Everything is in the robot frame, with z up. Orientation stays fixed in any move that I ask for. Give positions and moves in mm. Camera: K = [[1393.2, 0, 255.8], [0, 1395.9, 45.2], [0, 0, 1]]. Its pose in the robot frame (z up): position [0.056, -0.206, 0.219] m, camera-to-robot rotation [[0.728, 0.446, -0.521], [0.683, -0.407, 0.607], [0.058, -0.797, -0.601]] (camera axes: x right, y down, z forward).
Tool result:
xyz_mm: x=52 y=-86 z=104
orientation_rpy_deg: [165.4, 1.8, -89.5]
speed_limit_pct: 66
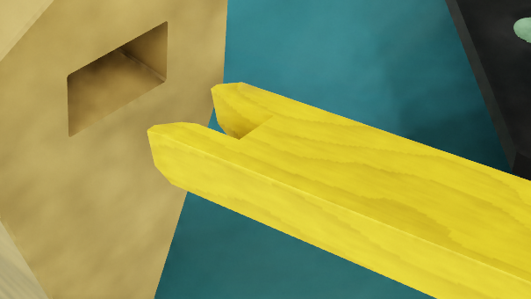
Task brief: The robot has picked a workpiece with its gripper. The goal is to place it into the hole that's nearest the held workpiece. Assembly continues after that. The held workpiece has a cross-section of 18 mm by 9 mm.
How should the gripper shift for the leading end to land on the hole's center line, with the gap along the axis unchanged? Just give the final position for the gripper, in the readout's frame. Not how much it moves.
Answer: x=52 y=-86 z=104
